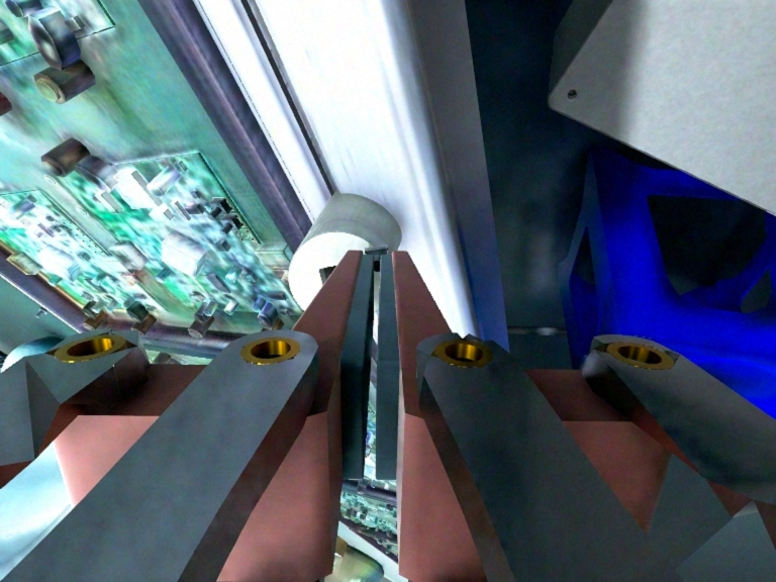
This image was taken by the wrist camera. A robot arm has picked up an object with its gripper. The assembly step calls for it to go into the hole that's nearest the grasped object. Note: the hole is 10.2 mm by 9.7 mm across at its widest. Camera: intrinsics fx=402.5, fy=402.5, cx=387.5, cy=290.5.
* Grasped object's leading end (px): [377, 254]
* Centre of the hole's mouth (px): [338, 280]
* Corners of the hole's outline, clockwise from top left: [318, 268], [352, 262], [359, 292], [326, 298]
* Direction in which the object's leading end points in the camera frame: [-0.01, -0.36, 0.93]
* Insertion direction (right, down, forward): [-0.01, -0.40, 0.92]
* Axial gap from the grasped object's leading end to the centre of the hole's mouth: 1 mm
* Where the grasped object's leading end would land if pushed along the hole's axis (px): [377, 253]
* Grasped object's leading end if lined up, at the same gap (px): [338, 282]
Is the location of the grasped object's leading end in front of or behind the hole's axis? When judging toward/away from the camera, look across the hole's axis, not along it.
In front
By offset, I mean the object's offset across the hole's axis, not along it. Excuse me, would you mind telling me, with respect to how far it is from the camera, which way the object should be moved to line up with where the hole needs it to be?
Farther from the camera
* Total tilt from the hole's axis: 2 deg
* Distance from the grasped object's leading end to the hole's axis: 14 mm
